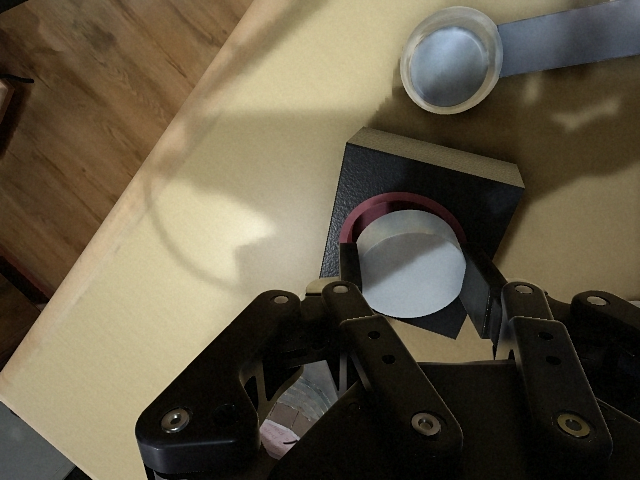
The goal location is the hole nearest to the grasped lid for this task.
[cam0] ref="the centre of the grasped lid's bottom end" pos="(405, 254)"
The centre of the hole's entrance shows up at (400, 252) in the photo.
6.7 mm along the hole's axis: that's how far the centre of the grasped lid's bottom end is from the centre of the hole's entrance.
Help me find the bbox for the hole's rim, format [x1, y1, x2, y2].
[346, 200, 459, 298]
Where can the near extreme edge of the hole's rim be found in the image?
(414, 202)
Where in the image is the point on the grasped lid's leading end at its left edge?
(354, 247)
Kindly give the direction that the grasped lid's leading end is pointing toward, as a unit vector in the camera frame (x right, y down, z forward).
[0.05, -0.56, 0.83]
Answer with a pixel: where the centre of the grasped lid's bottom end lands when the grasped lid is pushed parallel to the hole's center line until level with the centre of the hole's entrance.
(407, 247)
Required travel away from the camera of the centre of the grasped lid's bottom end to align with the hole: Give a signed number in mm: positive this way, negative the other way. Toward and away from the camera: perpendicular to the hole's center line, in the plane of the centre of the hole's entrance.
3.6
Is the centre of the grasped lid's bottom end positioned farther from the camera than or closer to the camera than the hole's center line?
closer
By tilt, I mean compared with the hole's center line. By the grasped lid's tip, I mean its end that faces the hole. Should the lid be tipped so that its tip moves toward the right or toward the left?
Its tip should move toward the right.
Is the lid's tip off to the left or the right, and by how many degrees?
The left, 16°
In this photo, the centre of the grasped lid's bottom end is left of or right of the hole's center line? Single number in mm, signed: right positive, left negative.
2.1
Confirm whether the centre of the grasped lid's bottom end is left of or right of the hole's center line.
right
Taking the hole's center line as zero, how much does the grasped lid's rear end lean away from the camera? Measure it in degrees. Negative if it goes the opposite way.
4
